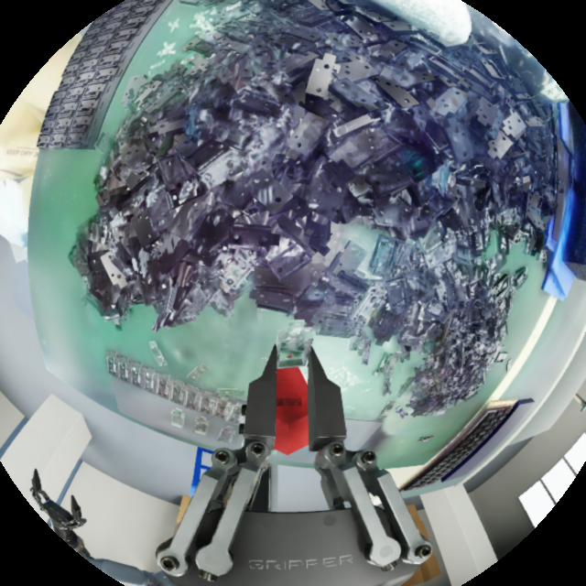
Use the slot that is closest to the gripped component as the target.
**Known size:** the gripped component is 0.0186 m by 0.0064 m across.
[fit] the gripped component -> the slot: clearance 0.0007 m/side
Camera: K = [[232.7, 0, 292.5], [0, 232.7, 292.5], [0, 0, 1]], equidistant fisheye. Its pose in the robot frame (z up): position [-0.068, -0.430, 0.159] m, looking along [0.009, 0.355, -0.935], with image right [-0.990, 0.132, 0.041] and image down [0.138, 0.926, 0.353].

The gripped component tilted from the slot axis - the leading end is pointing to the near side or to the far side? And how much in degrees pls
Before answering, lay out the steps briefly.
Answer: If it were straight, the gripped component would be seen about 52° from end-on
It's seen about 31° from end-on
Its rear end leans 52 - 31 = 21° to the near side, so its leading end points to the far side
Answer: 21° to the far side
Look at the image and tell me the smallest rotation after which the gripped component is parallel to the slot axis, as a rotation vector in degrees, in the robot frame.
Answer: [21, -3, 4]
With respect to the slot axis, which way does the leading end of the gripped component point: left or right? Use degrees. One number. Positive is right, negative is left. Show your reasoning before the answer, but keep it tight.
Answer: Leading end at (289, 363)
30 mm back along its center line: (295, 334)
If it were straight, that would be at (291, 320)
The difference has a component of 4.4 px right
At about 1.85 px/mm, that's 4.4 / 1.85 = 2.4 mm
Its rear end leans asin(2.4 / 30) = 5° that way, so its leading end points left
Answer: -5
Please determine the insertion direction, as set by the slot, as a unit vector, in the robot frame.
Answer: [0.16, 0.99, 0.00]
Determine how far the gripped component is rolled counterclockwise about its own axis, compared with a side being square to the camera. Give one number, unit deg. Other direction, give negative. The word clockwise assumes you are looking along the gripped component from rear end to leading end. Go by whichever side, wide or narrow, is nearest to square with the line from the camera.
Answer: +18
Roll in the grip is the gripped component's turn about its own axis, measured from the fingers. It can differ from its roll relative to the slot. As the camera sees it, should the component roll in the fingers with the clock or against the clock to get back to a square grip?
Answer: with the clock
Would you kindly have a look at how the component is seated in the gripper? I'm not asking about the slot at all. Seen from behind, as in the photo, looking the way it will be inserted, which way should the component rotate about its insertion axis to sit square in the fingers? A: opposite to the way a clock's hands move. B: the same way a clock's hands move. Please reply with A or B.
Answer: B
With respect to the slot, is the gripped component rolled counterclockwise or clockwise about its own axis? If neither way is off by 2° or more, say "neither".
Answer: counterclockwise
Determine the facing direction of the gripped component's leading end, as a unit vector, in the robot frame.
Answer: [0.21, 0.91, -0.37]
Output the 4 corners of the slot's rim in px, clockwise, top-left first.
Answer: (273, 397), (301, 397), (302, 405), (272, 405)
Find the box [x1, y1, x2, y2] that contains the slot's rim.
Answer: [272, 397, 302, 405]
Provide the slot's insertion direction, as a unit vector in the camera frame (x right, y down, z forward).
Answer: [-0.03, 0.94, 0.35]
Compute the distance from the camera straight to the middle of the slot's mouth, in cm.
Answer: 16.7 cm
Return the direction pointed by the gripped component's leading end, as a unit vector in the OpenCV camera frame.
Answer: [-0.11, 0.74, 0.67]
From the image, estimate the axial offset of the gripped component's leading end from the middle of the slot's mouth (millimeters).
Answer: 32.6
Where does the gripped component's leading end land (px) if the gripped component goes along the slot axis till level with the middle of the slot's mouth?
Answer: (289, 398)
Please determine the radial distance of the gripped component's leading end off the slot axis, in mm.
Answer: 3.2
